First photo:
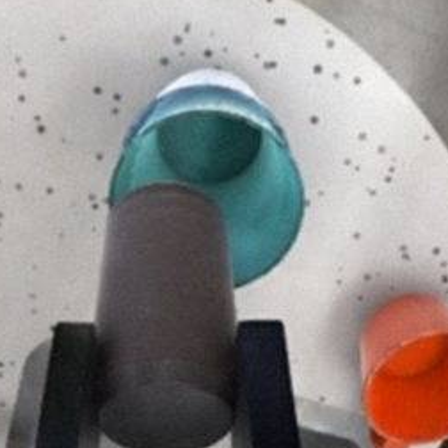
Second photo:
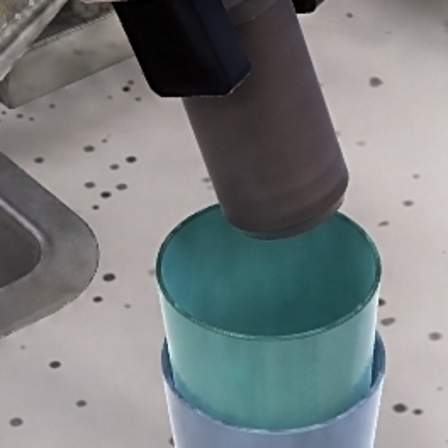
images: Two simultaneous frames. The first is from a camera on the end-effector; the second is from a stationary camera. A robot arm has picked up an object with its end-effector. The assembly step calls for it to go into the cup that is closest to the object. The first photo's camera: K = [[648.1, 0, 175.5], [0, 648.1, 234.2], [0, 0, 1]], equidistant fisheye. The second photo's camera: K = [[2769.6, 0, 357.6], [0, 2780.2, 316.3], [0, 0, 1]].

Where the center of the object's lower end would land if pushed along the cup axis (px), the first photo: (168, 206)
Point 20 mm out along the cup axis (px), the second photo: (268, 190)
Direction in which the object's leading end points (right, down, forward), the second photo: [0.27, 0.80, 0.54]
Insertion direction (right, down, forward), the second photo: [-0.01, 0.77, 0.64]
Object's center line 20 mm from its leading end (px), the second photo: (263, 128)
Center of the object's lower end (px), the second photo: (290, 207)
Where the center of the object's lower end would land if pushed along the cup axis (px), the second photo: (290, 243)
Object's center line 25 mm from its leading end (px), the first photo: (165, 301)

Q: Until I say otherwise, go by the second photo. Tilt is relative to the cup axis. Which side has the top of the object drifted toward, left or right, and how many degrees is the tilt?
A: Left, 16.4°

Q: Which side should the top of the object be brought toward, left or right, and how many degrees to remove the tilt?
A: Right, 16.4°

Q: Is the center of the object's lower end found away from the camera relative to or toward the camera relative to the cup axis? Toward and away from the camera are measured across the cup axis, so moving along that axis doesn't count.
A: Away

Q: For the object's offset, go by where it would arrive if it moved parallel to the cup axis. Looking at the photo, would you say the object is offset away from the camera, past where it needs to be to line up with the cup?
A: Yes

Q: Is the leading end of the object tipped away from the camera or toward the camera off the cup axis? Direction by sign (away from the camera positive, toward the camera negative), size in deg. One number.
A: -6.4

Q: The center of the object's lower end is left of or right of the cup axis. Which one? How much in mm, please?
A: Right, 4.6 mm
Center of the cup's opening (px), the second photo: (269, 266)
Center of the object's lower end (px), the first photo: (165, 221)
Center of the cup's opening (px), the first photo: (206, 205)

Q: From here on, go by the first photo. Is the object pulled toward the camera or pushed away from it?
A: pushed
